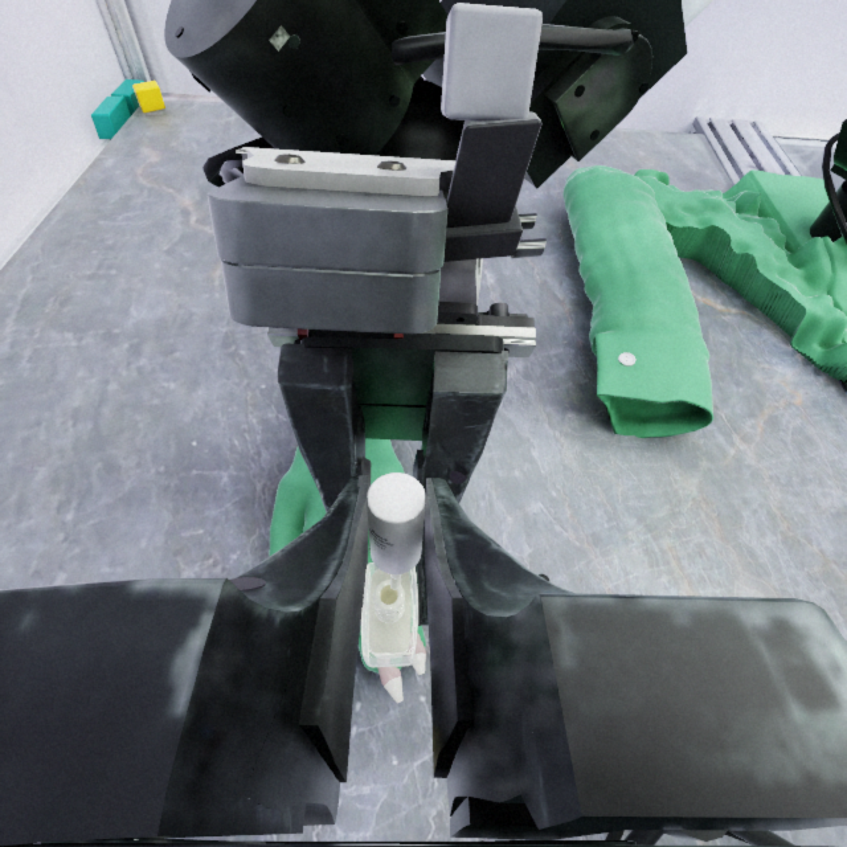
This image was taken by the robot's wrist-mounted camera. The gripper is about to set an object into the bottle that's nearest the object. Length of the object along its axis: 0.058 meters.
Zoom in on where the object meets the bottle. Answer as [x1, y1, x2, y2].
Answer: [310, 500, 450, 640]
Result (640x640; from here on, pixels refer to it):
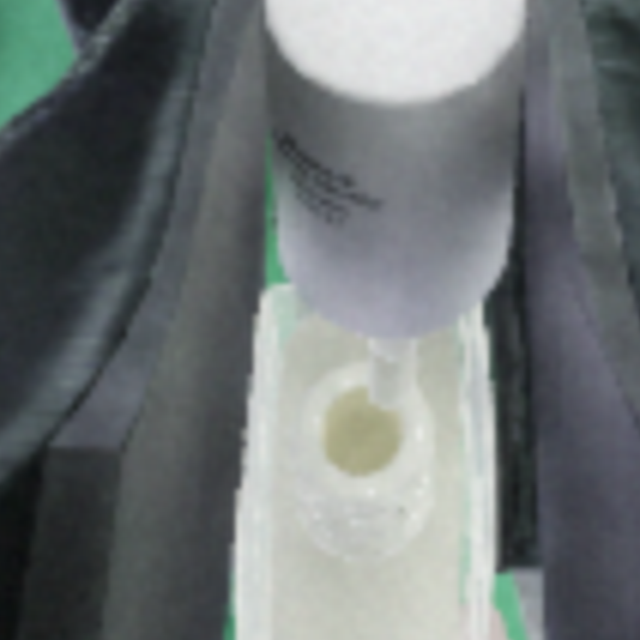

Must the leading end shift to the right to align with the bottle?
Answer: No

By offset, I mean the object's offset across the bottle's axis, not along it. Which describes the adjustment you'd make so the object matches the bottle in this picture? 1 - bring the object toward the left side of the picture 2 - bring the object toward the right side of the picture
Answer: 1

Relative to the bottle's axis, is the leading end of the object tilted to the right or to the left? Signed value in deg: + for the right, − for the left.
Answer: 0

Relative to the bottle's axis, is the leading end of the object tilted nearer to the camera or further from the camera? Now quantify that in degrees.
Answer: 4° nearer

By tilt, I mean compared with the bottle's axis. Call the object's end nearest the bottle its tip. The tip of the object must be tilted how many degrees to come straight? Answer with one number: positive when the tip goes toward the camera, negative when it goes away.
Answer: -4°

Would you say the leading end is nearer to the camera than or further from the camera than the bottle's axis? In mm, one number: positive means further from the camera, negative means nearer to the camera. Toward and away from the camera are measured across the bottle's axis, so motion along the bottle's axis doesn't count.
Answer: 0
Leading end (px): x=392, y=394
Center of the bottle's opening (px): x=362, y=429
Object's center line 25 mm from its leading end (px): x=393, y=244
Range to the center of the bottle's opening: 19.4 cm
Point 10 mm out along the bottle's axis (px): x=361, y=386
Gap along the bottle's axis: 8 mm
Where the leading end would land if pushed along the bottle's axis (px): x=392, y=428
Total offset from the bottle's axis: 2 mm
